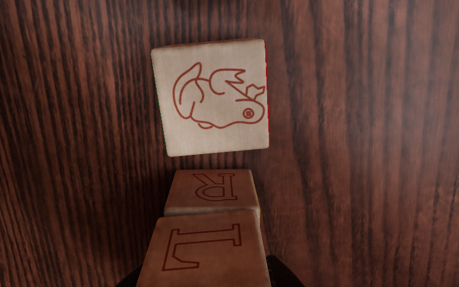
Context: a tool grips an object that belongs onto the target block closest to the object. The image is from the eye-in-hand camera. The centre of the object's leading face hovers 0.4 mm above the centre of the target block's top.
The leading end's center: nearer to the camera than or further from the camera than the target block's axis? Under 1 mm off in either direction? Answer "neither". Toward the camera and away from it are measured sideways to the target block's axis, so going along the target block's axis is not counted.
neither
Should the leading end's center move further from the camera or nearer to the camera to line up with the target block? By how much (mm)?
0 mm
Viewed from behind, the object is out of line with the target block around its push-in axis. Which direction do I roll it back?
Clockwise
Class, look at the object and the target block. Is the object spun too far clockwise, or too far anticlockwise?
anticlockwise
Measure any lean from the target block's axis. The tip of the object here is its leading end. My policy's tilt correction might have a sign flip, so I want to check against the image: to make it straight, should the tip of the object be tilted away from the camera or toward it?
The tip should be tilted away from the camera.
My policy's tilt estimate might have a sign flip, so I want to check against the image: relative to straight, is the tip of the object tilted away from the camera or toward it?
The tip is tilted toward the camera.
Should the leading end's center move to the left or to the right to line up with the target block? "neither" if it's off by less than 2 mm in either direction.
neither
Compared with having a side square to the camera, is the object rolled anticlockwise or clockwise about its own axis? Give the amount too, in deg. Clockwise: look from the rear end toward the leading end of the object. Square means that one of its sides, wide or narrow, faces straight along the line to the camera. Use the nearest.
7.8° anticlockwise
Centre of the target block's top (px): (212, 249)
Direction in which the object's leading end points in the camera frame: [-0.03, -0.36, 0.93]
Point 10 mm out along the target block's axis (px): (211, 273)
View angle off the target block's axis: 39.1°
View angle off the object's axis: 40.9°
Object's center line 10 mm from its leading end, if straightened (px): (211, 274)
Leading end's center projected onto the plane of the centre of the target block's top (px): (211, 250)
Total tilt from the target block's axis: 1.6°
